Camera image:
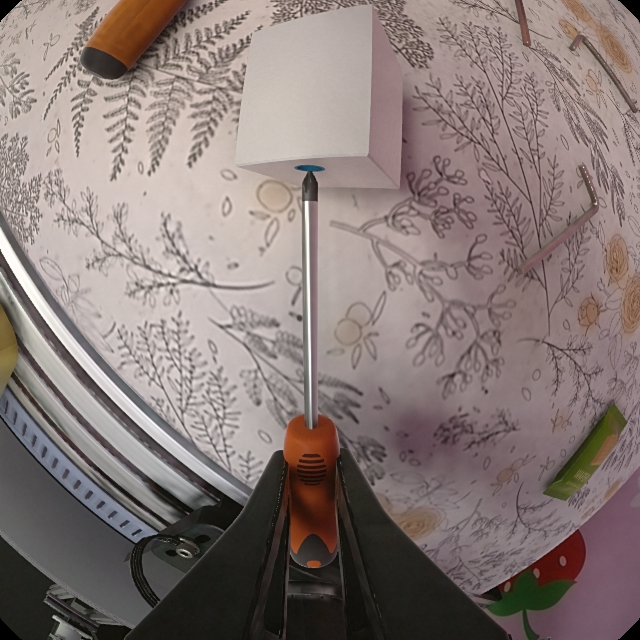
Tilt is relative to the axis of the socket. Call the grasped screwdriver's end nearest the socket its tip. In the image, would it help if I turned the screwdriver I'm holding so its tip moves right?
Yes
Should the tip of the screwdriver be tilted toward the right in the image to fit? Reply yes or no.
yes
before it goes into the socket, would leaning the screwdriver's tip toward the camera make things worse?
yes
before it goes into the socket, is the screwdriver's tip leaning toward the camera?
yes
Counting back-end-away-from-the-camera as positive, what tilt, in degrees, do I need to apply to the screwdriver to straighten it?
-2.0 degrees
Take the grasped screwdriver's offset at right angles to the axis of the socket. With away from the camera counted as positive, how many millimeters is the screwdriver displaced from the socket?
-3.3 mm
